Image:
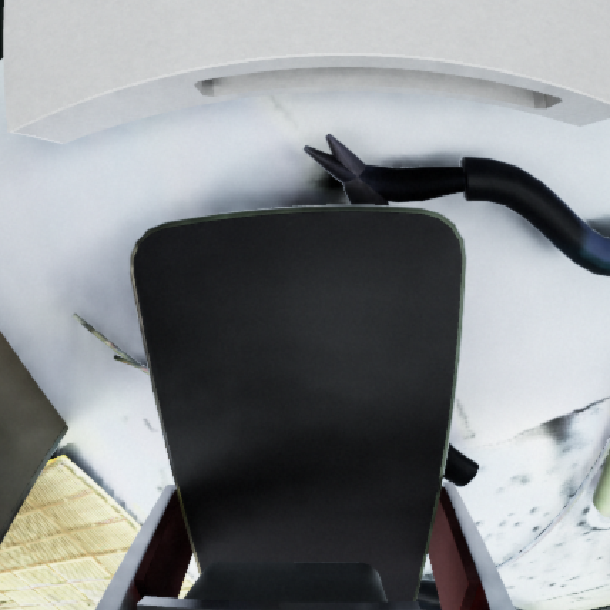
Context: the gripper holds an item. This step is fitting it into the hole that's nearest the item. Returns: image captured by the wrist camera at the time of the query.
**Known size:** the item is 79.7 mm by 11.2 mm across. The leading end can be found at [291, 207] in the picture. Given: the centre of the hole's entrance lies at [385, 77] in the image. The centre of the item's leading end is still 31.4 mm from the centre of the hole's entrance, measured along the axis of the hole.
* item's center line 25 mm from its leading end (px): [299, 307]
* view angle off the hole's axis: 68°
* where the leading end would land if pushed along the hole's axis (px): [280, 86]
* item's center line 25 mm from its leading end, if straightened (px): [299, 308]
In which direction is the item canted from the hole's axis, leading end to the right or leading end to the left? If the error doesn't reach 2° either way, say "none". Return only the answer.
none
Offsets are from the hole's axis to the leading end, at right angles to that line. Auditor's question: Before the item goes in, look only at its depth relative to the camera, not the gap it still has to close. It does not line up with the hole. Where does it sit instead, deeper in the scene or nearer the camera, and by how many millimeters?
Deeper in the scene, 3.6 mm
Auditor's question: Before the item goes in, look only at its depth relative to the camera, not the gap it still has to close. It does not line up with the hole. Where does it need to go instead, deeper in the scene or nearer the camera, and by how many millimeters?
Nearer the camera, 3.6 mm
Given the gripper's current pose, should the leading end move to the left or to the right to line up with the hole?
right
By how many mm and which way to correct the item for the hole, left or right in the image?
23.2 mm right
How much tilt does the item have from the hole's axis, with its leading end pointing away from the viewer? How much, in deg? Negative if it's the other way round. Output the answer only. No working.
-3
